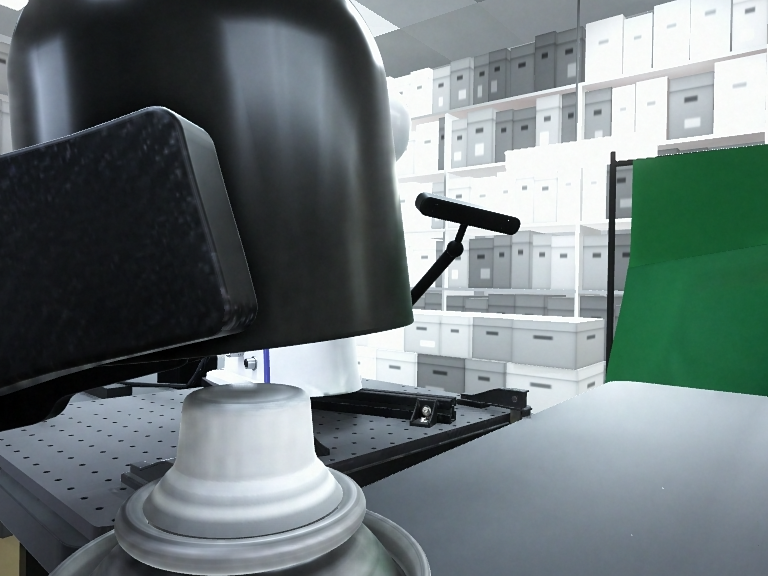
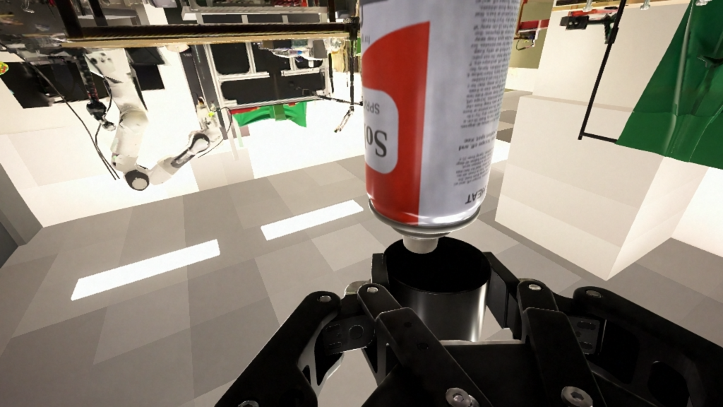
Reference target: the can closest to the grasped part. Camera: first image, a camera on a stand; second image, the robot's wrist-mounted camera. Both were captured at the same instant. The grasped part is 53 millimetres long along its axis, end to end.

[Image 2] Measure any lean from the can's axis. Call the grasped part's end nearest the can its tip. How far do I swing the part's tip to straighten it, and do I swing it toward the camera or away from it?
7°, toward the camera
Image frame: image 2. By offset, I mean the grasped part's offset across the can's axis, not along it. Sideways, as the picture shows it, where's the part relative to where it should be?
Too far right
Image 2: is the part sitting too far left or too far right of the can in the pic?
too far right
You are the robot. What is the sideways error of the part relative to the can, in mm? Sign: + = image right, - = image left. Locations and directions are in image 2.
+7.8 mm
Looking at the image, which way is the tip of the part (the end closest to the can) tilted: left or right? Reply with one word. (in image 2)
left
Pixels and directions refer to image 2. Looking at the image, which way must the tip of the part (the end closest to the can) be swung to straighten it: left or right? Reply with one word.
right
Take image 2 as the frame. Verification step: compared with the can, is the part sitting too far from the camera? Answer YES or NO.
NO
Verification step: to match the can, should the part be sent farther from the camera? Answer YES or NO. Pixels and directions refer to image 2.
YES
